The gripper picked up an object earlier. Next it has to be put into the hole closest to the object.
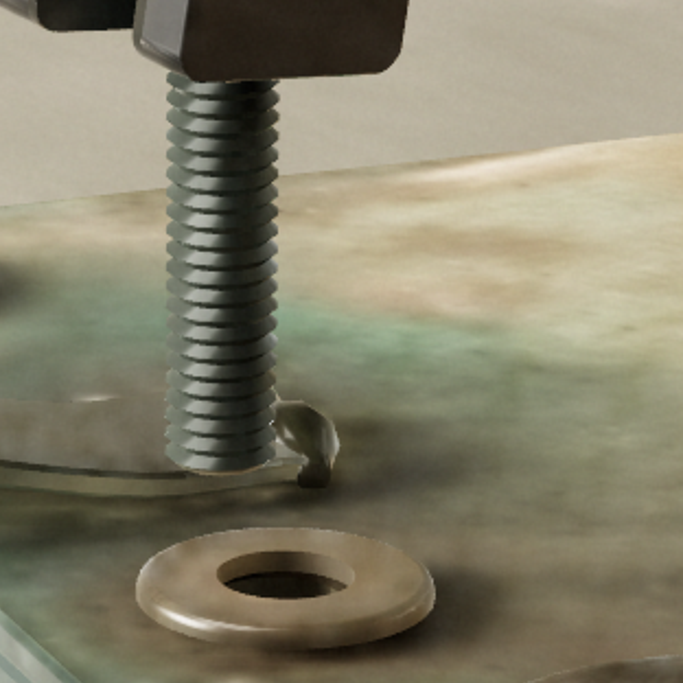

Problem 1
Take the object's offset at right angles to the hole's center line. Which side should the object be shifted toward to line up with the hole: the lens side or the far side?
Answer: the lens side
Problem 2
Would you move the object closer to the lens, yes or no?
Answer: Yes
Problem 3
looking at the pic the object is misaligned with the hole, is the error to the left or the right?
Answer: to the left
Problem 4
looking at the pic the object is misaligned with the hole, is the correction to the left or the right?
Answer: to the right
